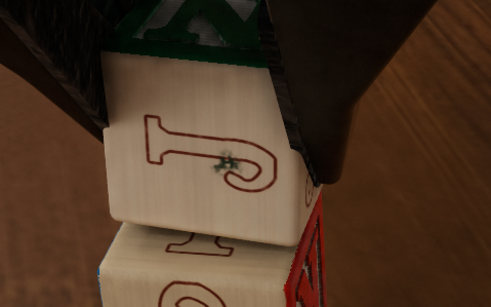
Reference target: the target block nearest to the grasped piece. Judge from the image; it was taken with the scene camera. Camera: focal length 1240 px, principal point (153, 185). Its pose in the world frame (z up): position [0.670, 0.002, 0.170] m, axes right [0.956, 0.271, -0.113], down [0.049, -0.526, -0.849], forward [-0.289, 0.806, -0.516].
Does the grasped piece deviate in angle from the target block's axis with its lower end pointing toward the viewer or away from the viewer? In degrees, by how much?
away, 1°
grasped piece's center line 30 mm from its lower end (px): (223, 14)
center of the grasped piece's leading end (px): (228, 186)

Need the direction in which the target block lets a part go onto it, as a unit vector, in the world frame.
[0.00, 0.00, -1.00]
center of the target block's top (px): (211, 221)

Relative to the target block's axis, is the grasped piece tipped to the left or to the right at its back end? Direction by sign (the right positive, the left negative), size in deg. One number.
+3

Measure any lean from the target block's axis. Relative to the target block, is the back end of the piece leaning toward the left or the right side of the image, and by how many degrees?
Toward the right side, 3 degrees

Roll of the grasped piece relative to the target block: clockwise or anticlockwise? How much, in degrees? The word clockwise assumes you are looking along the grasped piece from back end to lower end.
clockwise, 3°
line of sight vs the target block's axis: 57°

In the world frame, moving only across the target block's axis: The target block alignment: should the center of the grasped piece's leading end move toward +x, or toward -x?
-x

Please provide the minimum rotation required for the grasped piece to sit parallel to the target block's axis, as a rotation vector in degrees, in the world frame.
[0, -4, 0]
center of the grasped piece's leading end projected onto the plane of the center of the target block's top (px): (229, 200)
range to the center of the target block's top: 19.7 cm
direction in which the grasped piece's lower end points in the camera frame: [0.05, 0.85, 0.53]

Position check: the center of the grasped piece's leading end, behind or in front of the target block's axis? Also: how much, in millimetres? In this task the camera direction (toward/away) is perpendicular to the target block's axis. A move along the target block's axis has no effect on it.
behind, 5.7 mm
